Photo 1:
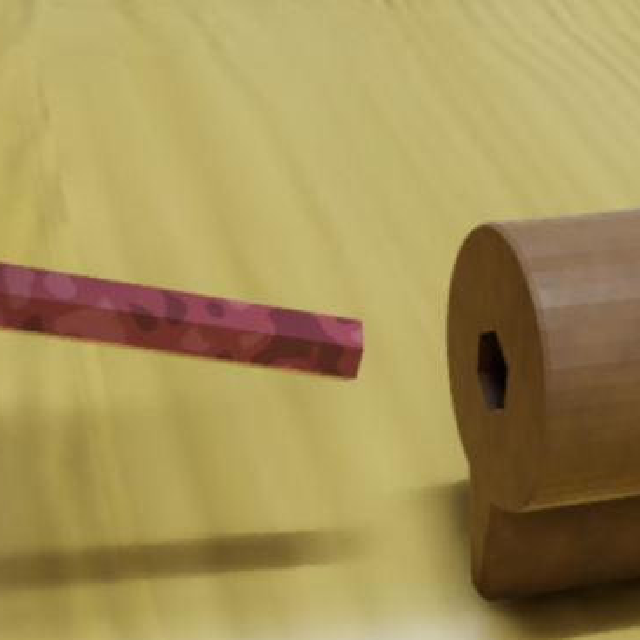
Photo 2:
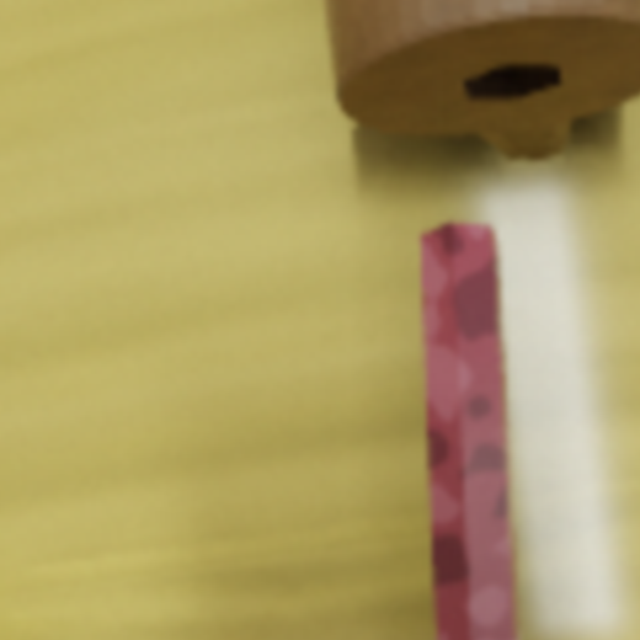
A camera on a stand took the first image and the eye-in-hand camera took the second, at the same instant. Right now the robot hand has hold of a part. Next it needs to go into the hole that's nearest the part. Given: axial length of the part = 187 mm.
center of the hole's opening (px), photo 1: (491, 371)
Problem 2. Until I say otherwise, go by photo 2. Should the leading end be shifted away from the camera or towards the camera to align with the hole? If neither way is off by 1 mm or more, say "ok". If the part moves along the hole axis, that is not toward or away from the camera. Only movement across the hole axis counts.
ok
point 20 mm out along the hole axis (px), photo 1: (313, 393)
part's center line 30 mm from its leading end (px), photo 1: (76, 308)
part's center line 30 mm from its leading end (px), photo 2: (476, 583)
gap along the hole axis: 13.8 mm
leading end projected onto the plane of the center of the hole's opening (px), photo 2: (438, 91)
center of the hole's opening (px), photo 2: (511, 82)
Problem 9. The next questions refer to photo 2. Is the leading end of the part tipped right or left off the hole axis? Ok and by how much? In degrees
right, 5°
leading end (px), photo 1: (354, 351)
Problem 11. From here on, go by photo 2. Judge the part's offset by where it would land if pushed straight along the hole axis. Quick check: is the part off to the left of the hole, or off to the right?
It's off to the left.
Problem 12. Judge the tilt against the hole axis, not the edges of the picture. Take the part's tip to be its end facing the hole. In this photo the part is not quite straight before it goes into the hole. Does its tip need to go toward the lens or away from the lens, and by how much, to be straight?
Toward the lens, 14°
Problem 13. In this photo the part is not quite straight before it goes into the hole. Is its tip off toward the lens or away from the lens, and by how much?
Away from the lens, 14°
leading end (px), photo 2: (460, 238)
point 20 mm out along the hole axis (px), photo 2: (544, 298)
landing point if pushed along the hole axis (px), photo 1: (472, 337)
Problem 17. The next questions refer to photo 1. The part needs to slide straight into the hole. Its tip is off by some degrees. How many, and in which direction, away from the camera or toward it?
3 degrees, away from the camera.
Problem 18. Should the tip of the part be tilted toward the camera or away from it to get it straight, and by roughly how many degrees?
Toward the camera, 3°
